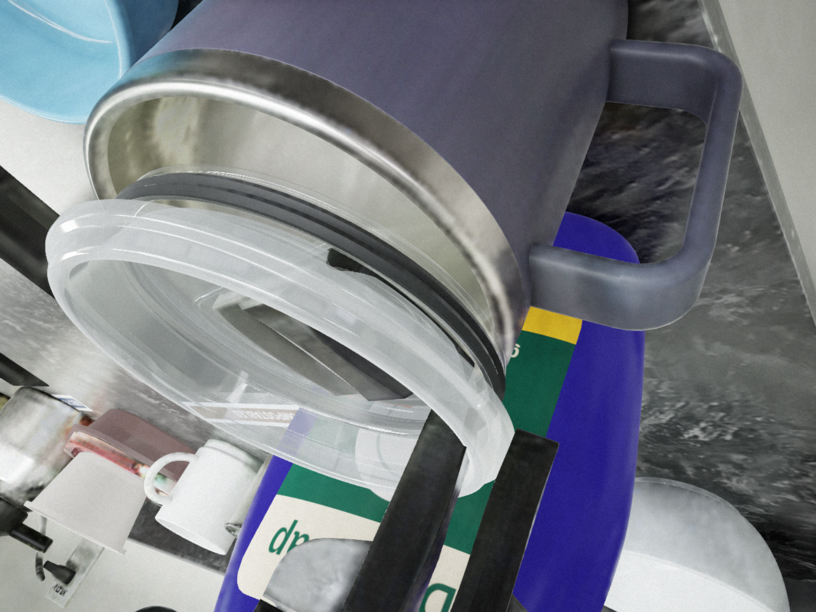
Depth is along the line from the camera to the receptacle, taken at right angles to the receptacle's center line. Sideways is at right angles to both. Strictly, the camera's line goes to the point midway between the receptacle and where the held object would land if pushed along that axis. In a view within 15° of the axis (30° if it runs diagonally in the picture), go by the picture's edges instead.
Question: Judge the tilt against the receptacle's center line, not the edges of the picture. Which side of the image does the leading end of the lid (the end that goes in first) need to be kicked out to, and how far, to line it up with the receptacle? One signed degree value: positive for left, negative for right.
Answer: -2.6°
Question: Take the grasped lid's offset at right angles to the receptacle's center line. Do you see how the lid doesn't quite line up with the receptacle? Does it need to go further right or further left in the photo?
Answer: It needs to go further left.
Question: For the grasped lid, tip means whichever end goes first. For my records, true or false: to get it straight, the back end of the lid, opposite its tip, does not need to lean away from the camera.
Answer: True
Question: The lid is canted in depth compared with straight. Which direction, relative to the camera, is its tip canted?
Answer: Toward the camera
